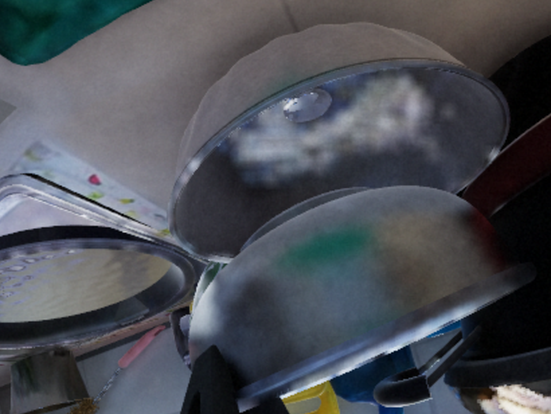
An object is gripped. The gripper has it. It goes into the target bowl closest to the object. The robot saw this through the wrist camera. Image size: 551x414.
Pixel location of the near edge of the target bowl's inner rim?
[322, 86]

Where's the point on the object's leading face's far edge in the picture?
[325, 255]

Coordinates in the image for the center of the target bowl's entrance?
[349, 193]

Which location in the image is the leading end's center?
[313, 234]

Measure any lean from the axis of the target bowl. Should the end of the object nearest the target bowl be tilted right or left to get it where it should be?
right

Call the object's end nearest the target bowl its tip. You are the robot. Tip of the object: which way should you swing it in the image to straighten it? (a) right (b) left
a

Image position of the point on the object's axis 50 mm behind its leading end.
[357, 330]

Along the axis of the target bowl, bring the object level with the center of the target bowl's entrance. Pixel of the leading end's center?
[301, 202]

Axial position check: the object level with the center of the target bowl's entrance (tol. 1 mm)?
No

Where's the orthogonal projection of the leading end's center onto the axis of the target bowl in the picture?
[361, 224]

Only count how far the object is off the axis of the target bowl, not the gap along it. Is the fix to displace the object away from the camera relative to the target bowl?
Yes

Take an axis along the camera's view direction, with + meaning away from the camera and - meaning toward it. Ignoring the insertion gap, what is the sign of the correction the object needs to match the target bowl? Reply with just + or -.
+

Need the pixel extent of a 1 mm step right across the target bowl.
1.9

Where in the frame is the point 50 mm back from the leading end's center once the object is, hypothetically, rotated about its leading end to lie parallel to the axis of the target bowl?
[345, 335]

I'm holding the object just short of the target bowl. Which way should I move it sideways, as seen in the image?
Right.

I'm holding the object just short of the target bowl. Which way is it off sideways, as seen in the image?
Left.
